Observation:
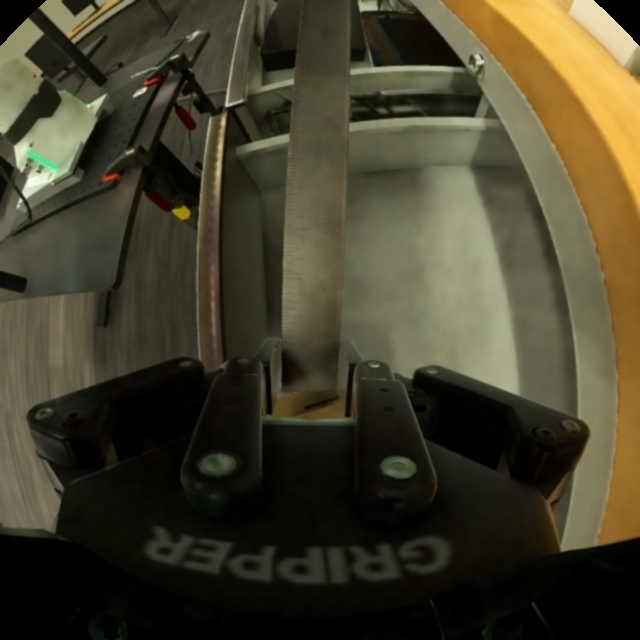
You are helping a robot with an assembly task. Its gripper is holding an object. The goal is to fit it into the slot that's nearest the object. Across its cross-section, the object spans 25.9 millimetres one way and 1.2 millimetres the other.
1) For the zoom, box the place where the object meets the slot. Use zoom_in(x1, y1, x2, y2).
zoom_in(130, 230, 460, 560)
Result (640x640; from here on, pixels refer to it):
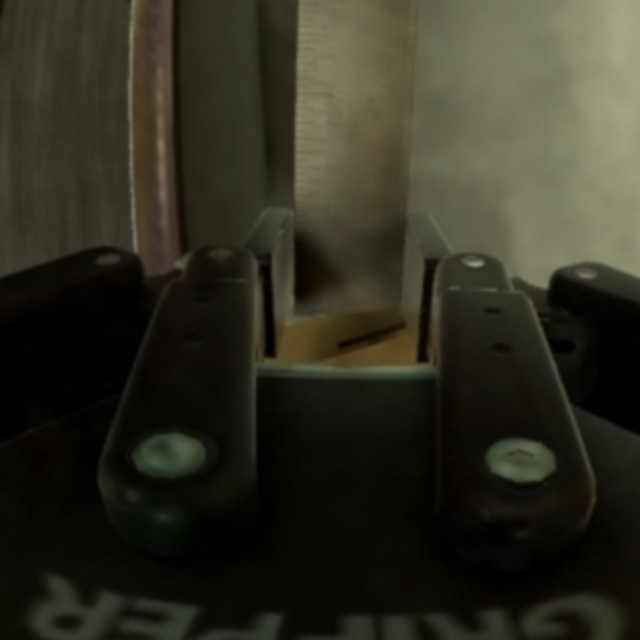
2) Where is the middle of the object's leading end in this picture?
[347, 312]
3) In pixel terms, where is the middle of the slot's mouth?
[391, 329]
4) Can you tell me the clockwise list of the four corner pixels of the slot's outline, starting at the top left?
[336, 342], [441, 309], [446, 314], [339, 349]
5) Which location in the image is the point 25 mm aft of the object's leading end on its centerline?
[351, 213]
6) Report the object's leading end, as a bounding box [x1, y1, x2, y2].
[293, 307, 400, 316]
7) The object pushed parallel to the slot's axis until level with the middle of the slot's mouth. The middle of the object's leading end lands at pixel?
[356, 343]
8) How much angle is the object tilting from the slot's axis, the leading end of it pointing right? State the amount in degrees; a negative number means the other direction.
-15
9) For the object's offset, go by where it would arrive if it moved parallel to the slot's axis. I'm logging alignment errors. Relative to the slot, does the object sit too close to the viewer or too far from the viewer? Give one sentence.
It sits too close to the viewer.
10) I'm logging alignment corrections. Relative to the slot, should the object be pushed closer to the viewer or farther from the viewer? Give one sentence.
It should be pushed farther from the viewer.
